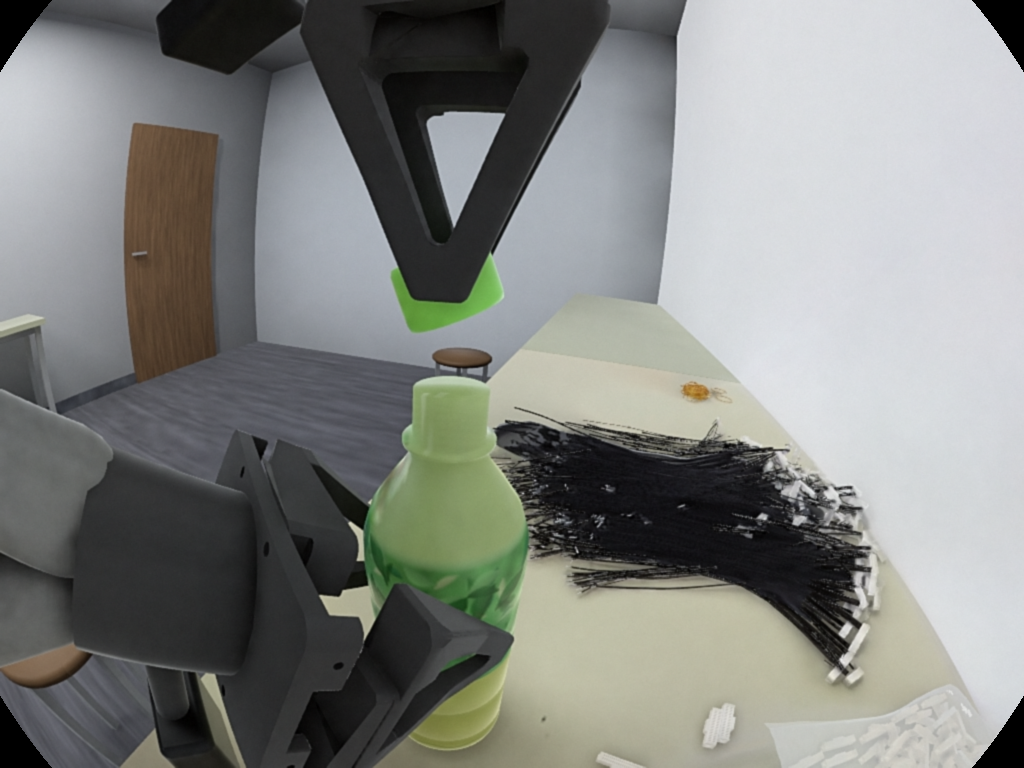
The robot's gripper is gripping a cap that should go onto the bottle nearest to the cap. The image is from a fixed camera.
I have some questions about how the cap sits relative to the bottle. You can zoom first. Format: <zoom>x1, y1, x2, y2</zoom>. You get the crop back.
<zoom>370, 270, 580, 480</zoom>
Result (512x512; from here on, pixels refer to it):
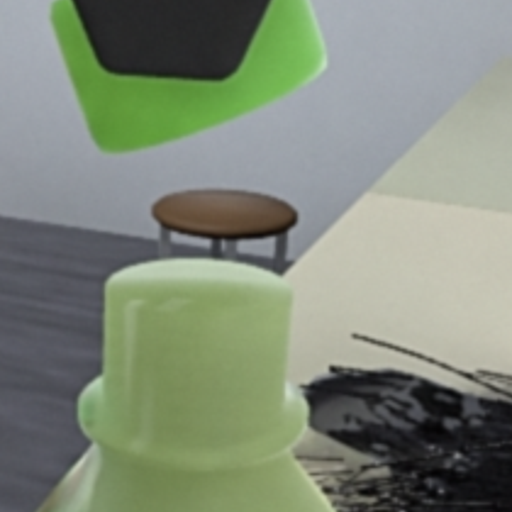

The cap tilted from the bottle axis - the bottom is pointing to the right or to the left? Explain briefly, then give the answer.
Bottom at (212, 103)
10 mm back along its center line: (183, 26)
If it were straight, that would be at (217, 21)
The difference has a component of 33.6 px to the left
At about 8.35 px/mm, that's 33.6 / 8.35 = 4.0 mm
Its rear end leans asin(4.0 / 10) = 24° that way, so its bottom points to the right
=> right

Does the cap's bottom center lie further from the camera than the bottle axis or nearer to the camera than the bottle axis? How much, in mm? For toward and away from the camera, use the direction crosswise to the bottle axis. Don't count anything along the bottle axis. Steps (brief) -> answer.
Bottom at (212, 103), bottle at (199, 286)
Gap along the axis ≈ 23.7 mm
Pushed straight on, it lands at (203, 287)
Its miss has a component of 0.6 px nearer to the camera
Scale that way ≈ 2.63 px/mm
Offset = 0.6 / 2.63 = 0.2 mm
=> nearer, 0.2 mm
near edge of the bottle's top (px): (198, 321)
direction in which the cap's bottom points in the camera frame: [0.32, 0.88, 0.36]
